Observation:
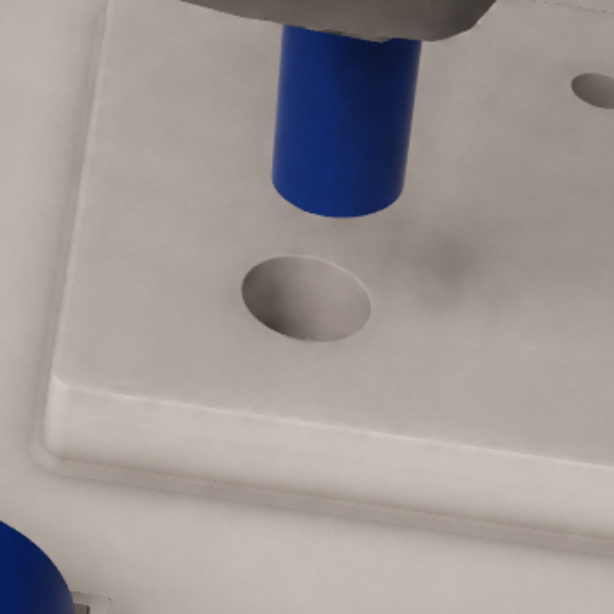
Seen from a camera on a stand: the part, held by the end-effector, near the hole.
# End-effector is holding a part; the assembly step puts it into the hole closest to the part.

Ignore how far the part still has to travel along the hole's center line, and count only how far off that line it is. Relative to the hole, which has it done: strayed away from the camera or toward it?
toward
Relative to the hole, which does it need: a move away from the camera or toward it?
away
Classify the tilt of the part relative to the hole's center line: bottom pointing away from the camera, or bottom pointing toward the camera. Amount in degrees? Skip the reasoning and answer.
0°
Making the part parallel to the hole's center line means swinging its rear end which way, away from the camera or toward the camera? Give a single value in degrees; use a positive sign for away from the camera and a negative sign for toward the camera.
0
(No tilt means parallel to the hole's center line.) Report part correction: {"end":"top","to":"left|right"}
{"end":"top","to":"right"}
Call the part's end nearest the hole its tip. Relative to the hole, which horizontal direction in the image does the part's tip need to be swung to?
Left
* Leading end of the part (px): [337, 181]
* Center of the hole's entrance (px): [306, 296]
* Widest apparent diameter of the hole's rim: 131 px
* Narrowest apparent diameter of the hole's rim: 82 px
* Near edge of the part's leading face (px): [327, 219]
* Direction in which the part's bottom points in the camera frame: [0.00, 0.73, 0.68]
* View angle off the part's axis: 55°
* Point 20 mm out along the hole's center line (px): [337, 173]
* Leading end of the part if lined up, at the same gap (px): [338, 166]
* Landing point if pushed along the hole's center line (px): [305, 311]
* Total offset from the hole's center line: 2.9 mm
